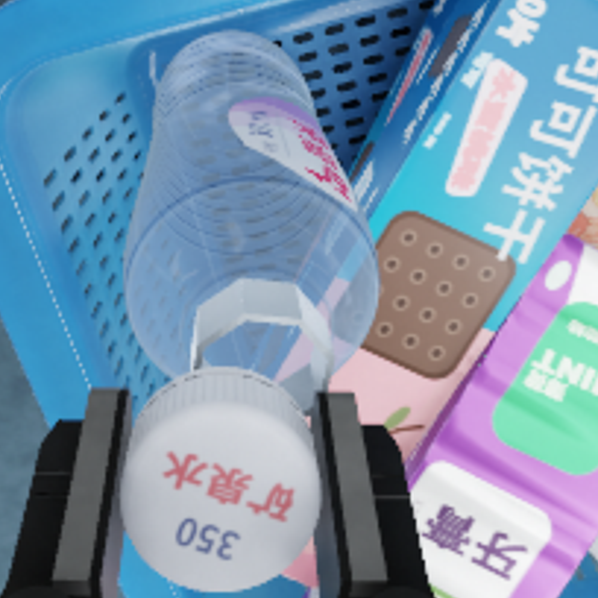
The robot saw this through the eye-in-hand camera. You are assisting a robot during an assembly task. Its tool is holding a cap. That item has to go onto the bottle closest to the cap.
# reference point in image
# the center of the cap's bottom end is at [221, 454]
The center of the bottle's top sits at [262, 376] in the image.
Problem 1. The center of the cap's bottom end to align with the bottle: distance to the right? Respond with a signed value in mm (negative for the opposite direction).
8.3

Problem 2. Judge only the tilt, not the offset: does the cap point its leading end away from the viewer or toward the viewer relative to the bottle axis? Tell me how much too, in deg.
Away, 15°

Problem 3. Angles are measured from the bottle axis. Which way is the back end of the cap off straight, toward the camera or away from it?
Toward the camera, by 15°.

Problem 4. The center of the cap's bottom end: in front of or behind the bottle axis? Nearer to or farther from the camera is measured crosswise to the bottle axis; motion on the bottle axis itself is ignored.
Behind
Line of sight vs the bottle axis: 36°
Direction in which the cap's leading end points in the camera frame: [-0.04, -0.12, 0.99]
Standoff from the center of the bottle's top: 8.7 mm
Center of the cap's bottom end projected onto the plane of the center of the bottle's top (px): [220, 423]
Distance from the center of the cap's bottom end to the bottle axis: 12.9 mm
